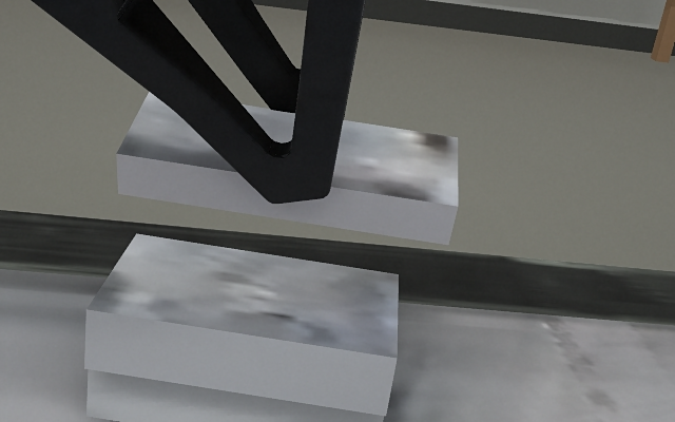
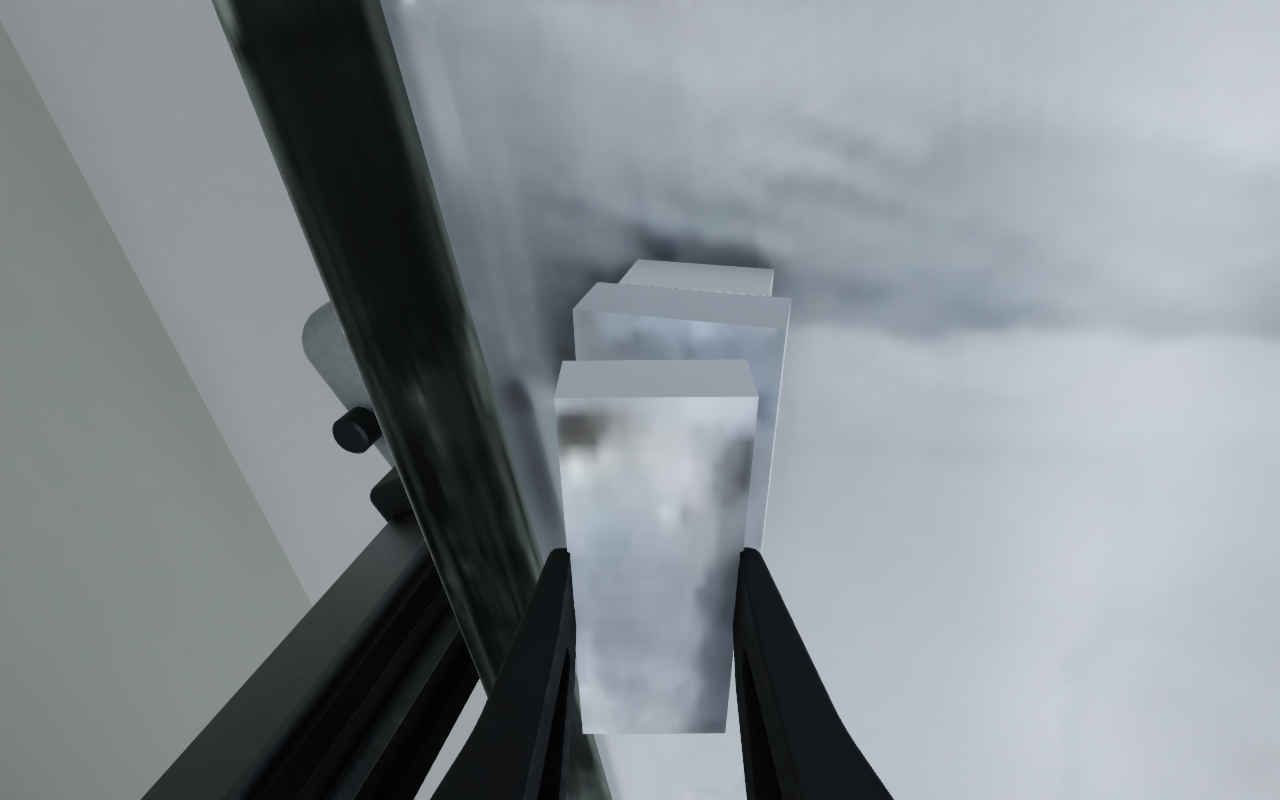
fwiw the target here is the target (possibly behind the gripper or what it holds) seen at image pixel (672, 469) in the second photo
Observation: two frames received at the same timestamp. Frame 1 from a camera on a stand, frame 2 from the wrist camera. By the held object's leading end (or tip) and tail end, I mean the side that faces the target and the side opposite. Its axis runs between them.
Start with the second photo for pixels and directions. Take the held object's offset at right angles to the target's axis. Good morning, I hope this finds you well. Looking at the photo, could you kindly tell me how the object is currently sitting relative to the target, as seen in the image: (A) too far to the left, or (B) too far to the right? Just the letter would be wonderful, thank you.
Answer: B
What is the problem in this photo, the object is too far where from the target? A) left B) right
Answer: B
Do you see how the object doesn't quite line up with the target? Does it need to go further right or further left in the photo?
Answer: It needs to go further left.
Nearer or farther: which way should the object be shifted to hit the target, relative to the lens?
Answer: Farther
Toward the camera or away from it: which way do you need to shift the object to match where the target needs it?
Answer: Away
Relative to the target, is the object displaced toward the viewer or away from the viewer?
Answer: Toward the viewer
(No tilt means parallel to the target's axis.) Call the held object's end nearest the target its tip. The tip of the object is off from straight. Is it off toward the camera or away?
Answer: away
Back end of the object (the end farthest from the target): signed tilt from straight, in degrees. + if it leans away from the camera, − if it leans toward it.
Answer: -4°
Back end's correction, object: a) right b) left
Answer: b
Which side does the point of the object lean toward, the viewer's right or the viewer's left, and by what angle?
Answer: The viewer's left, 14°
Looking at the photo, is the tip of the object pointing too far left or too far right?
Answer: It's pointing too far left.
